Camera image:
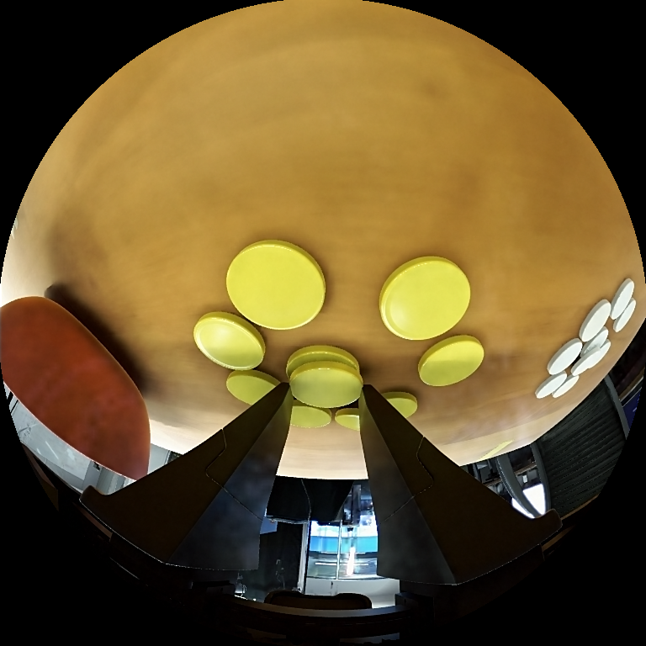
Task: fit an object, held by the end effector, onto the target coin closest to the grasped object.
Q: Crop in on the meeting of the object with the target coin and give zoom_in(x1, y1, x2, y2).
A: zoom_in(270, 310, 410, 450)
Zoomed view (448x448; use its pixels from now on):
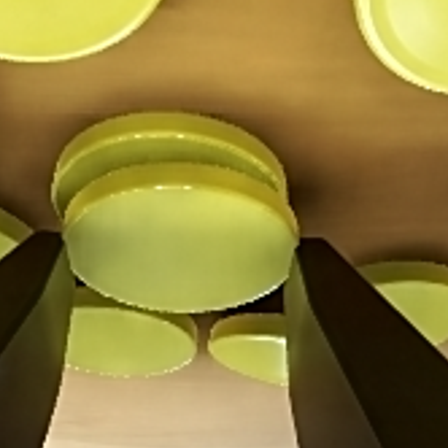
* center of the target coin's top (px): (168, 212)
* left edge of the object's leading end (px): (64, 225)

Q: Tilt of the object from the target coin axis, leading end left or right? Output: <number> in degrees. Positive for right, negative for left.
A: -1

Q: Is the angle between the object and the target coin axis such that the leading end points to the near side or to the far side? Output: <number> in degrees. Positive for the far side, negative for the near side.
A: +1
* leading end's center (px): (180, 233)

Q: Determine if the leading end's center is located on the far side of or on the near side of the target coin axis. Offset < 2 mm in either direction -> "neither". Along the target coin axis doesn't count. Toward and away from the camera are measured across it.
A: far side

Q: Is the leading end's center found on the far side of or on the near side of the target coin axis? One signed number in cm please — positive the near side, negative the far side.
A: -0.28
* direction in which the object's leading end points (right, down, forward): [0.05, -0.65, 0.76]
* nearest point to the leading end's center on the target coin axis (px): (167, 219)
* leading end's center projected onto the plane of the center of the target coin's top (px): (181, 226)
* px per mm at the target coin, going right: 8.4
